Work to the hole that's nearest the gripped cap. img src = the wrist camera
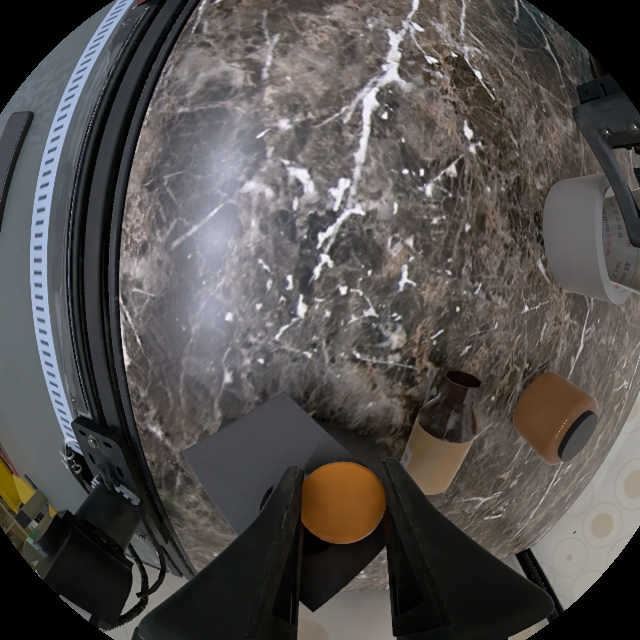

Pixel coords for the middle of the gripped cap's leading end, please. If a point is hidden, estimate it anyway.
(342, 506)
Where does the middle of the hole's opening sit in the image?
(304, 513)
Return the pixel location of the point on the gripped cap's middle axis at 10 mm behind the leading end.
(341, 501)
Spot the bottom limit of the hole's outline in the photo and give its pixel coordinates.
(303, 554)
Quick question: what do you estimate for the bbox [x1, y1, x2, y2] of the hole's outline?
[259, 474, 349, 554]
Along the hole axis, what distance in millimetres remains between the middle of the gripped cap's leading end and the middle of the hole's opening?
Hard to tell when looking along the axis: probably 1 to 14 mm. A look from the side would help.
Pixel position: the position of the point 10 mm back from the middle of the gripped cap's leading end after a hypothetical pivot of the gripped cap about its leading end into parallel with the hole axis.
(347, 501)
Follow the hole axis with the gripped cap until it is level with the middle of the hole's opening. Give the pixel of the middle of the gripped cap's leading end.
(341, 508)
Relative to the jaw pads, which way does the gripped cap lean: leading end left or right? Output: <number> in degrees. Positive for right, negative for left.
3
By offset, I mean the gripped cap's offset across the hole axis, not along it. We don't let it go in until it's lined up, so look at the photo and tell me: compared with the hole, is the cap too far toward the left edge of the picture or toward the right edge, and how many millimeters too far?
Toward the right edge, 15 mm
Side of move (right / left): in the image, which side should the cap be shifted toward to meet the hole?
Left
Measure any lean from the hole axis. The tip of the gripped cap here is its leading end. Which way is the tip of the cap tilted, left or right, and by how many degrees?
Right, 12 degrees
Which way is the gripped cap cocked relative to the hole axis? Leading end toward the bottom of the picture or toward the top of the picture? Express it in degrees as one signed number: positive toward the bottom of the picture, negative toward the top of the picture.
0
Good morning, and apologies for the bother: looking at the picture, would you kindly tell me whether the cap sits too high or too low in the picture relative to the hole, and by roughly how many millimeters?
Too high, by 2 mm
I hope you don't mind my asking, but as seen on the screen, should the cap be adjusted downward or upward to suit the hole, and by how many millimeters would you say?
Downward, 2 mm
